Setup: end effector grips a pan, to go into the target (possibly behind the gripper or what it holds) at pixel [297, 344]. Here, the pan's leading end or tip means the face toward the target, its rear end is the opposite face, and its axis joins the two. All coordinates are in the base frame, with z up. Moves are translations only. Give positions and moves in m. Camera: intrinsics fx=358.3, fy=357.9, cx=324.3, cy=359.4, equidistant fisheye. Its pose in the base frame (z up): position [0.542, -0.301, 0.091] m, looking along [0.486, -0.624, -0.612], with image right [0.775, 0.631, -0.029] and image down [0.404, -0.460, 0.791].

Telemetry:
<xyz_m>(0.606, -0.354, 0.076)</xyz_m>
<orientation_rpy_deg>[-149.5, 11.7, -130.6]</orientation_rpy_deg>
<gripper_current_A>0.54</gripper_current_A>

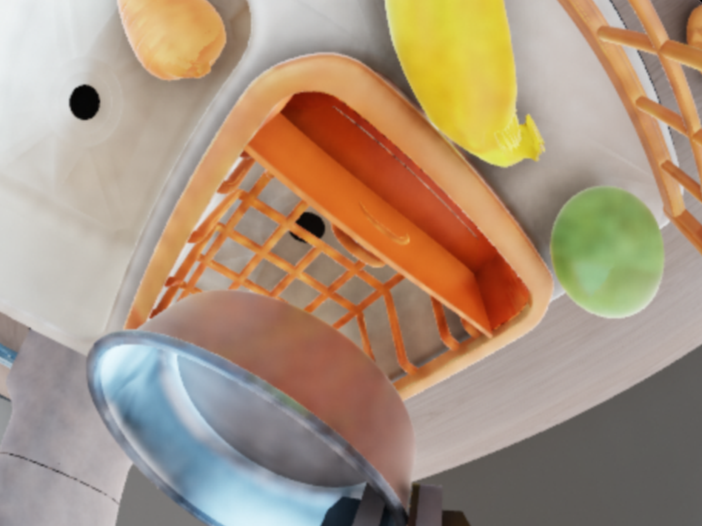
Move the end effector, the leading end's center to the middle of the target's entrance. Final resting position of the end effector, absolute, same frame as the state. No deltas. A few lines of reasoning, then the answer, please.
Now at (0.606, -0.354, 0.076)
Move by (0.004, 0.002, -0.028)
x: 0.606 + 0.004 = 0.610
y: -0.354 + 0.002 = -0.352
z: 0.076 - 0.028 = 0.048
Answer: (0.610, -0.352, 0.048)
